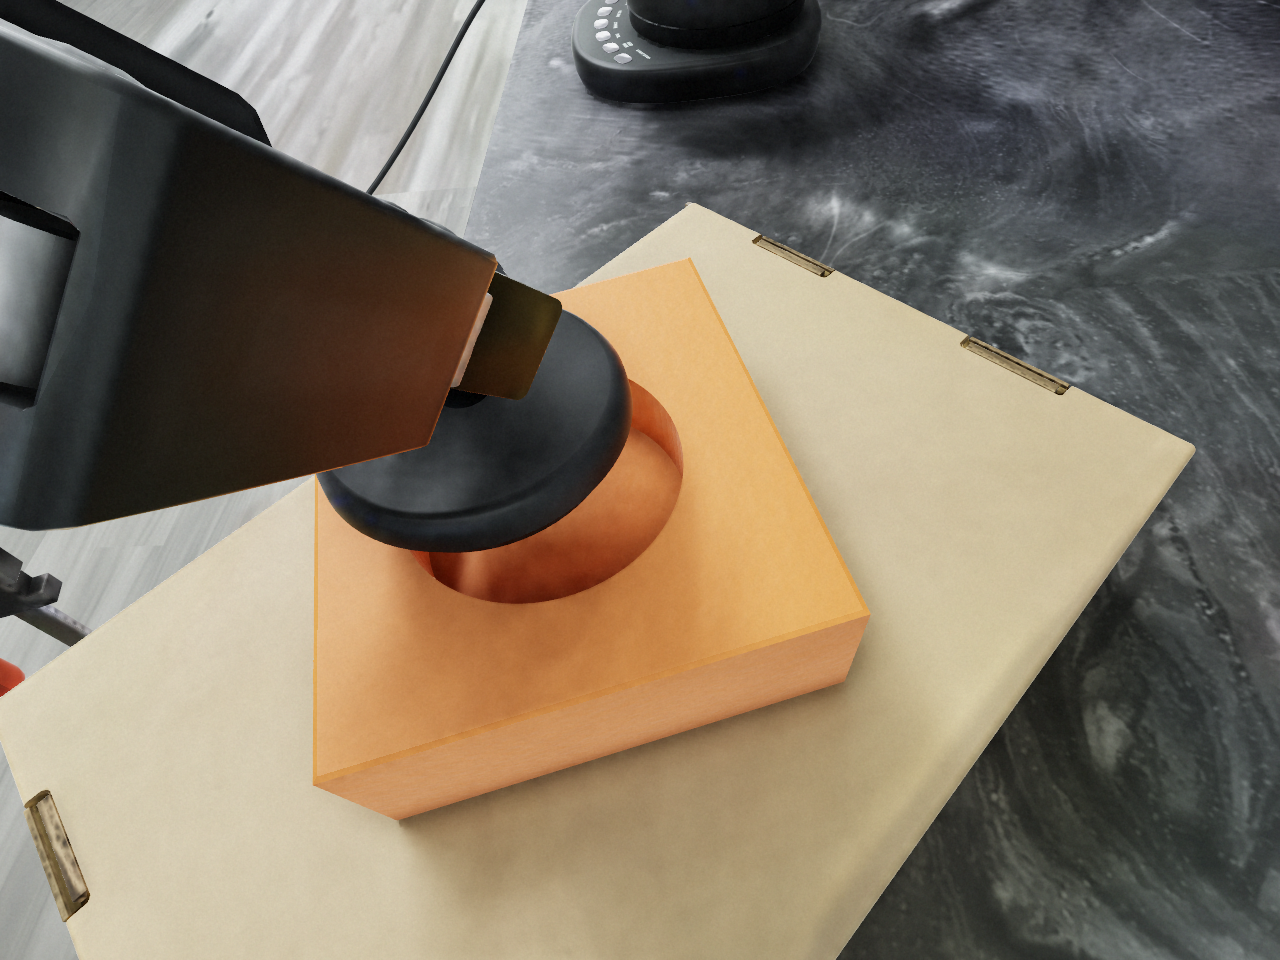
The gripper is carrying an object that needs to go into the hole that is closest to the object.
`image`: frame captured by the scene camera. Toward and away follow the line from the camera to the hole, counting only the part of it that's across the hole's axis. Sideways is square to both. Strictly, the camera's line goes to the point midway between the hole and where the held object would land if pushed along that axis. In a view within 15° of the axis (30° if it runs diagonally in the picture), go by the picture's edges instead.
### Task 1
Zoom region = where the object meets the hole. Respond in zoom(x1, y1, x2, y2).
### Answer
zoom(210, 40, 940, 770)
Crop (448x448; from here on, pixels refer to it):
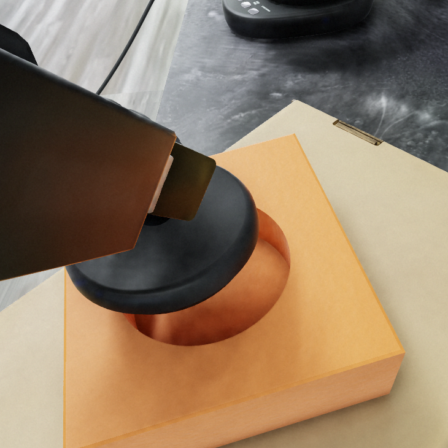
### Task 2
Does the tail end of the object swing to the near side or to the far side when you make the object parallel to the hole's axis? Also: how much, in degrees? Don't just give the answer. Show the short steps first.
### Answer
If it were straight, the object would be seen about 42° from end-on
It's seen about 45° from end-on
Its tail end leans 45 - 42 = 3° to the far side, so its bottom points to the near side
Final answer: Near side, 3°
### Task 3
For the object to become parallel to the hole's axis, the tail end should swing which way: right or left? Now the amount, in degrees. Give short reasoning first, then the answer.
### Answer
Bottom at [168, 244]
10 mm back along its center line: [161, 227]
If it were straight, that would be at [160, 228]
The difference has a component of 1.1 px right
At about 2.62 px/mm, that's 1.1 / 2.62 = 0.4 mm
Its tail end leans asin(0.4 / 10) = 2° that way, so its bottom points left
Final answer: Left, 2°
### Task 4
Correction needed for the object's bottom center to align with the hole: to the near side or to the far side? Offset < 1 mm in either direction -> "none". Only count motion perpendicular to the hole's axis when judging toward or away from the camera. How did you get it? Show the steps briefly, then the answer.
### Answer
Bottom at [168, 244], hole at [201, 263]
Gap along the axis ≈ 14.6 mm
Pushed straight in, it lands at [178, 264]
Its miss has a component of 8.3 px to the far side
Scale that way ≈ 1.81 px/mm
Offset = 8.3 / 1.81 = 4.6 mm
Final answer: Near side
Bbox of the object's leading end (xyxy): [85, 188, 250, 314]
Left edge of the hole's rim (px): [116, 299]
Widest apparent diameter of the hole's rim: 181 px
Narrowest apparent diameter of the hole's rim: 141 px
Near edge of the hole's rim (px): [234, 335]
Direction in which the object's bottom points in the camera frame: [0.09, 0.61, 0.78]
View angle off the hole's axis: 38°
